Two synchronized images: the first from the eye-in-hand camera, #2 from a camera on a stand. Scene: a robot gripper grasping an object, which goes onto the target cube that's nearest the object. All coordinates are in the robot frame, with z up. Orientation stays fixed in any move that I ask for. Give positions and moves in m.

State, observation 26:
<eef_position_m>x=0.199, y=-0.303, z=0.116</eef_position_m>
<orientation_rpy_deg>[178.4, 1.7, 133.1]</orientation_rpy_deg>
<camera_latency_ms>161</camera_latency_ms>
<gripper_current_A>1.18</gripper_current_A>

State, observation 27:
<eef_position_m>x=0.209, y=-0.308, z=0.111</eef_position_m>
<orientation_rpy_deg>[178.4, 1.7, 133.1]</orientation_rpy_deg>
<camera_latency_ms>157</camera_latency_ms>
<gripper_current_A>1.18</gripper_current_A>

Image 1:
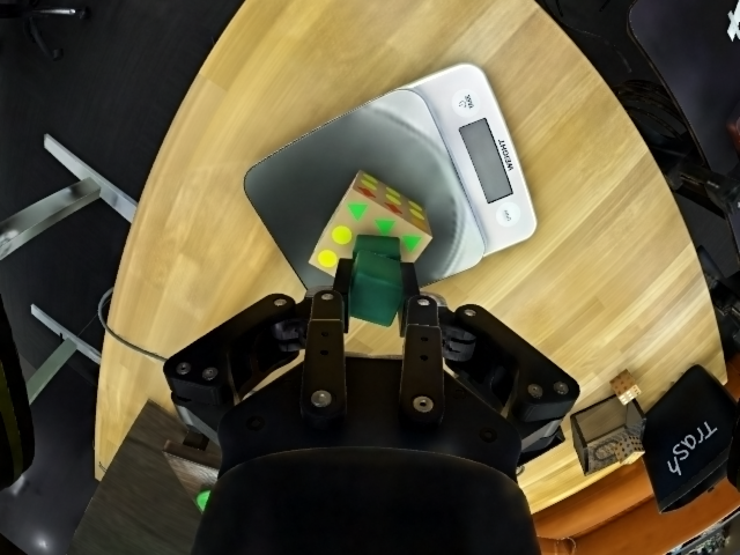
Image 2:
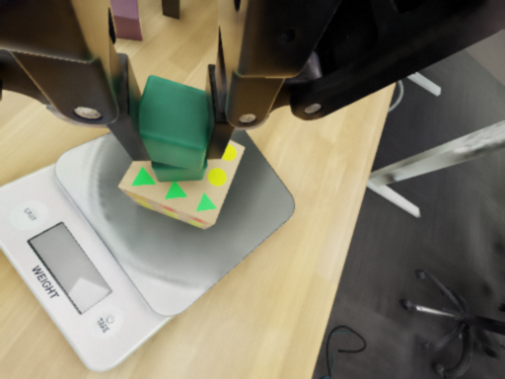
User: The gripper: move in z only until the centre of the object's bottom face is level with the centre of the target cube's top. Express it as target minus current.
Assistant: x=0.000, y=0.000, z=-0.001
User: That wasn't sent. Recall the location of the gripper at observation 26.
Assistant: x=0.199, y=-0.303, z=0.116
